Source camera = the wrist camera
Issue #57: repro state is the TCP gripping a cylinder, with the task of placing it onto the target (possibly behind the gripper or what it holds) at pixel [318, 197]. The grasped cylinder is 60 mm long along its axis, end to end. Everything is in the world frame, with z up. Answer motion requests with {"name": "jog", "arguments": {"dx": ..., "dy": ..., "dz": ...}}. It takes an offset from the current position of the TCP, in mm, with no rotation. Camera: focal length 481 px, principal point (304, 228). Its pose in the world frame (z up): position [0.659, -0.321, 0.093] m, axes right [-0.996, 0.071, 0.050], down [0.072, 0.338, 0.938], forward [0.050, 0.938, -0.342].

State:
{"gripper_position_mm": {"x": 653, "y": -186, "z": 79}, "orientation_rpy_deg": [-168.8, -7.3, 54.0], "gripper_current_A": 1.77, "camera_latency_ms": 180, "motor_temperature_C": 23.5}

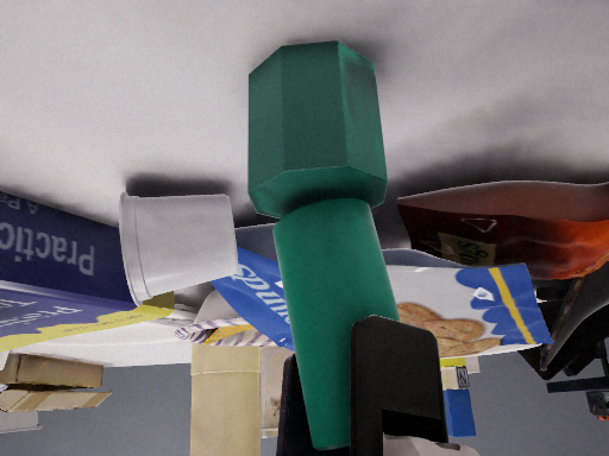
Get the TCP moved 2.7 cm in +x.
{"name": "jog", "arguments": {"dx": 27, "dy": 0, "dz": 0}}

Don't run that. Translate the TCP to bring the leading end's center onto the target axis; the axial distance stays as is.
{"name": "jog", "arguments": {"dx": 0, "dy": -8, "dz": 0}}

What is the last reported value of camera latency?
180 ms
